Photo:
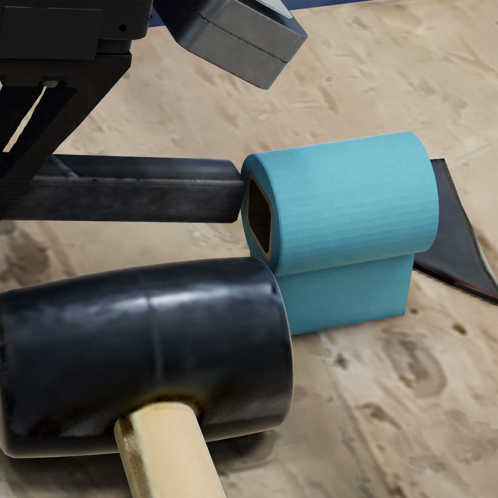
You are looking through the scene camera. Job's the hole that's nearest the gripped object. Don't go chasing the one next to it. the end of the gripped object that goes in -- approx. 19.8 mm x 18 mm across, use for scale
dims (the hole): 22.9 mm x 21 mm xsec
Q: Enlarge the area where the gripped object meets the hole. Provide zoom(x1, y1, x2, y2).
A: zoom(0, 30, 300, 330)
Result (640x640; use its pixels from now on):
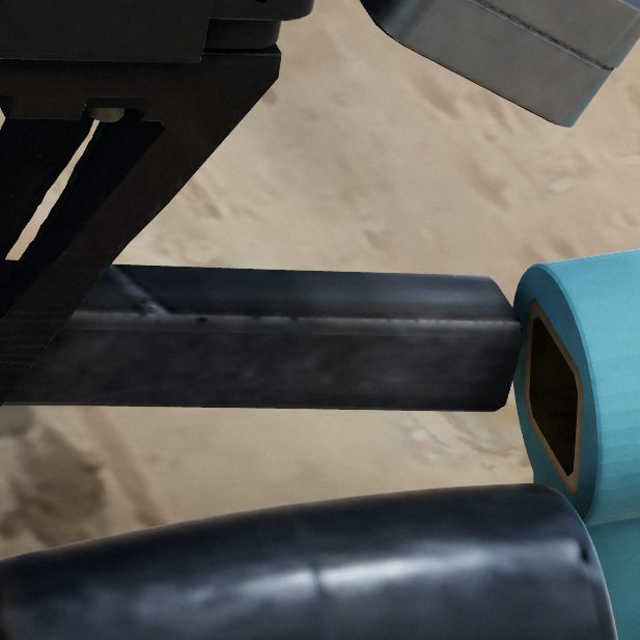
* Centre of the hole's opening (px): [553, 396]

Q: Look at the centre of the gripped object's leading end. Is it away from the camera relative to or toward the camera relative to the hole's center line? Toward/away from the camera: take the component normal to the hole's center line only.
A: Away

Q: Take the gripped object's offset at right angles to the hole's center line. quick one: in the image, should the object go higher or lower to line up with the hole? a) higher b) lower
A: b

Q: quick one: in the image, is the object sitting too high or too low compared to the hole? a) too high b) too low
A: a
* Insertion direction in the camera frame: [0.94, -0.16, 0.29]
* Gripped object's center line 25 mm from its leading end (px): [361, 341]
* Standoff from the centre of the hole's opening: 0.5 cm

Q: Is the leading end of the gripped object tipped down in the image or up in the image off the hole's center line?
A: Down

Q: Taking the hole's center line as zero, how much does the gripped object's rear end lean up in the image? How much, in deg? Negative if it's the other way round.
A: 9
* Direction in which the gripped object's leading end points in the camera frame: [0.91, 0.00, 0.40]
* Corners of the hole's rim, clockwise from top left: [533, 307], [579, 382], [572, 485], [527, 409]
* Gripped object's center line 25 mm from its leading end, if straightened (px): [357, 365]
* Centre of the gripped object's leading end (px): [498, 343]
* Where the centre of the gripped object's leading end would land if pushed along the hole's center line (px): [526, 339]

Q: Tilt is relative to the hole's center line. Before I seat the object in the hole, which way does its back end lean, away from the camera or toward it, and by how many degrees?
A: Toward the camera, by 7 degrees.
